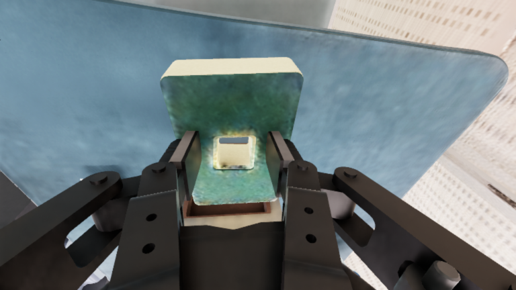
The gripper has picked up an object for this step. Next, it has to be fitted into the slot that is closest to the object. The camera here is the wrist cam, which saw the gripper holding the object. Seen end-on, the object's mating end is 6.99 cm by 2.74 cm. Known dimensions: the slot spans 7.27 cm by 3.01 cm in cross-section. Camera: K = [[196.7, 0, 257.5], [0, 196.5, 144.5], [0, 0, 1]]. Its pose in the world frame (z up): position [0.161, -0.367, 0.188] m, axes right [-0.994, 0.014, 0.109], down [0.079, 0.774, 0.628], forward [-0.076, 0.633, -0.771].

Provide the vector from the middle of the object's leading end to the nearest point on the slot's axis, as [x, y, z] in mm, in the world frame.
[8.1, -0.7, -3.0]

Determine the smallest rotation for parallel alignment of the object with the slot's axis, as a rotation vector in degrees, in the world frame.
[0, 0, -1]

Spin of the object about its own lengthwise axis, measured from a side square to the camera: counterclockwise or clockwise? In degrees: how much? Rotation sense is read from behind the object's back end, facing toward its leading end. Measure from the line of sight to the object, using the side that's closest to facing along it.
1° clockwise

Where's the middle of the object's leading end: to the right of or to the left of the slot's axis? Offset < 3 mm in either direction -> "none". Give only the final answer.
Right

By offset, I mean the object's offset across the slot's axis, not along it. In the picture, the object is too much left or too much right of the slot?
Too much right

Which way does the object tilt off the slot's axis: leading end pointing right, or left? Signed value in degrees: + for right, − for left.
1

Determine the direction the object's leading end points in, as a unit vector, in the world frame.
[0.07, 1.00, 0.00]

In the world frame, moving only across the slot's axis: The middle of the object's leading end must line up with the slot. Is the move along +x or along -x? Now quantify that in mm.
8.1 mm +x

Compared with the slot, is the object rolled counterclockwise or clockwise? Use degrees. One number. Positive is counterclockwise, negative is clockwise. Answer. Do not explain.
-1

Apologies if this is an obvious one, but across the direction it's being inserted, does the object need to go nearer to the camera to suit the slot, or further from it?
further

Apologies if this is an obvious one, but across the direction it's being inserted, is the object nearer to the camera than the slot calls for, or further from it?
nearer
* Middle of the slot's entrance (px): (227, 200)
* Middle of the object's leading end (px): (236, 191)
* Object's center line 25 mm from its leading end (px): (235, 171)
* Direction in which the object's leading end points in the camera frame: [-0.05, 0.78, 0.63]
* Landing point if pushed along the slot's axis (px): (236, 202)
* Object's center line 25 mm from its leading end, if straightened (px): (236, 171)
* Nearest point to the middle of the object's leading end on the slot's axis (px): (227, 188)
